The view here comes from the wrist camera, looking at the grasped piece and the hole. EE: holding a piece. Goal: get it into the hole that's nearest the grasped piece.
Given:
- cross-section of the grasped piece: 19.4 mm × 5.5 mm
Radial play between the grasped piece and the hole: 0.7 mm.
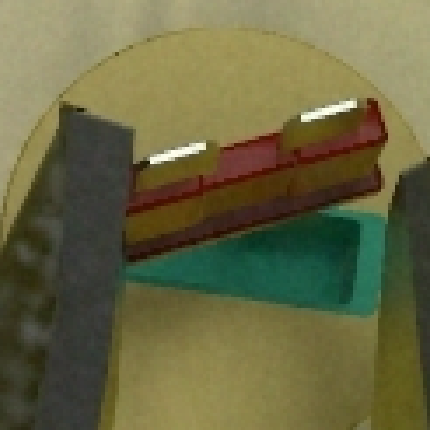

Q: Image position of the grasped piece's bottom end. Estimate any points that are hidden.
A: (235, 195)
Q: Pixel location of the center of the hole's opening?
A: (225, 243)
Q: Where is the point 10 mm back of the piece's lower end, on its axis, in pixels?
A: (244, 164)
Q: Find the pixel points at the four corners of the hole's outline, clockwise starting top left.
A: (99, 179), (363, 220), (351, 306), (84, 266)
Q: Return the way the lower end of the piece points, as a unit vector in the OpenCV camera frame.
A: [-0.10, 0.23, 0.97]
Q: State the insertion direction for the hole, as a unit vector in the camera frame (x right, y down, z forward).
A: [-0.10, 0.20, 0.98]
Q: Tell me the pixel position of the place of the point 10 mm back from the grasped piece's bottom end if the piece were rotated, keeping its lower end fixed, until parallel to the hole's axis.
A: (244, 169)
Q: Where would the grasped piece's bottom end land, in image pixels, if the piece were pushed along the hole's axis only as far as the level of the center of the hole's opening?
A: (218, 242)
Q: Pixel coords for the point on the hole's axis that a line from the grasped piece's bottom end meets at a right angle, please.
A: (243, 195)
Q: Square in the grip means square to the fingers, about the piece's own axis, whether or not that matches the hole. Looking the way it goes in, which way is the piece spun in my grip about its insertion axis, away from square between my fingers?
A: Counterclockwise
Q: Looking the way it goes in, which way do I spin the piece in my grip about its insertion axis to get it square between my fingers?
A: Clockwise
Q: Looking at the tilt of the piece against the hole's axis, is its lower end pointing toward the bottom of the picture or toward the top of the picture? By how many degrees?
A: 1.7° down
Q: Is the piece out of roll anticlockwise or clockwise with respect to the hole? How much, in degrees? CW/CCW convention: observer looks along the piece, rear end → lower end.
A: 25.1° anticlockwise
